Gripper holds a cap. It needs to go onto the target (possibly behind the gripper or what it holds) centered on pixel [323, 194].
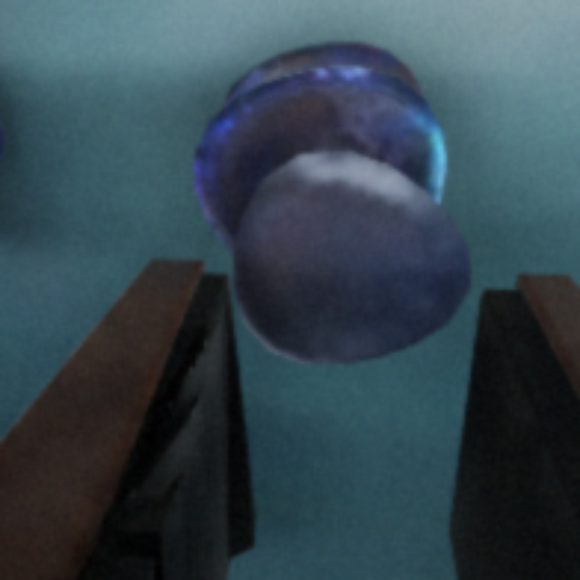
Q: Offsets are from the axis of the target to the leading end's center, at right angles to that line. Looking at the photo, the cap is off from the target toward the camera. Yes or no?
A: No
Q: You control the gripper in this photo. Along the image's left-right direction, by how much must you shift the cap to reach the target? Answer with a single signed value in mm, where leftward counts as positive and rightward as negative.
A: +2 mm
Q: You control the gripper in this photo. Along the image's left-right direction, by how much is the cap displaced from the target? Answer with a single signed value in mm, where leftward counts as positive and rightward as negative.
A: -2 mm
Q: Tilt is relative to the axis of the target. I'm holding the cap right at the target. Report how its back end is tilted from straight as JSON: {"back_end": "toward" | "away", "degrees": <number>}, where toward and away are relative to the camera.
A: {"back_end": "away", "degrees": 7}
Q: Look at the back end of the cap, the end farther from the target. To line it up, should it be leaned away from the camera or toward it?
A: Toward it
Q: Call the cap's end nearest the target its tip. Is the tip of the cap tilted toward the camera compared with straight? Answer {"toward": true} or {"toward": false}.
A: {"toward": true}
